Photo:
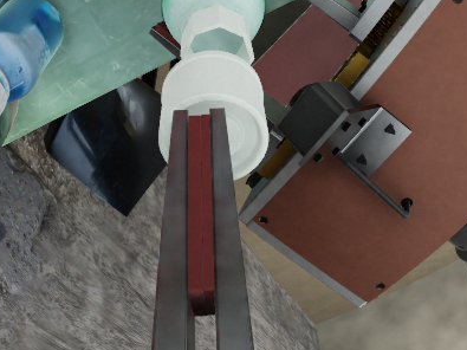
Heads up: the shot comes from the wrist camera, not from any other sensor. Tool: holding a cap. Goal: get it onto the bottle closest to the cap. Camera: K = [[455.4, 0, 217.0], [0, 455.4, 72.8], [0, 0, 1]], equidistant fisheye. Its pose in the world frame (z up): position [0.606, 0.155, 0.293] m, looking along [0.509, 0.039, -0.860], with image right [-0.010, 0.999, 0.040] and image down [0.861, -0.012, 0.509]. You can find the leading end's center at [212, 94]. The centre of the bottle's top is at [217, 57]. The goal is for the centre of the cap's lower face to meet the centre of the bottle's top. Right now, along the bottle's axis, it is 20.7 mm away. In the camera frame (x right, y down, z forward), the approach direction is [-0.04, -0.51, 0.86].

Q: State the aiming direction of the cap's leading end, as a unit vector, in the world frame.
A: [0.07, 0.02, -1.00]

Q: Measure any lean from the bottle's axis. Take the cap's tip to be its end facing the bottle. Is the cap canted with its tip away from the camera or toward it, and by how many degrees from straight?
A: Tip away from the camera, 4°

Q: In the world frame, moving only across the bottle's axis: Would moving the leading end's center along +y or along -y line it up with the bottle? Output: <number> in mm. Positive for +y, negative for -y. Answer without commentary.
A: +2.5

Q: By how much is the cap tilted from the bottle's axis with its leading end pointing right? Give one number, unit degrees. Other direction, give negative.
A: +1

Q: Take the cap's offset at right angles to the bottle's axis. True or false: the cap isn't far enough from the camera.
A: False

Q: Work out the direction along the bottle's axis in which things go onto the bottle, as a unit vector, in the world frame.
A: [0.00, 0.00, -1.00]

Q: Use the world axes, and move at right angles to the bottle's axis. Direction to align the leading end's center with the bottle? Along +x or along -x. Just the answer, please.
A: -x
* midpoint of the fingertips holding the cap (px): [200, 138]
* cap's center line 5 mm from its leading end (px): [212, 102]
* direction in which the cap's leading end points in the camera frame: [-0.02, -0.45, 0.89]
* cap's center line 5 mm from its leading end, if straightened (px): [212, 103]
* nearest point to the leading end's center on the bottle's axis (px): [220, 89]
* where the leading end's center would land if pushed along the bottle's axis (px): [210, 62]
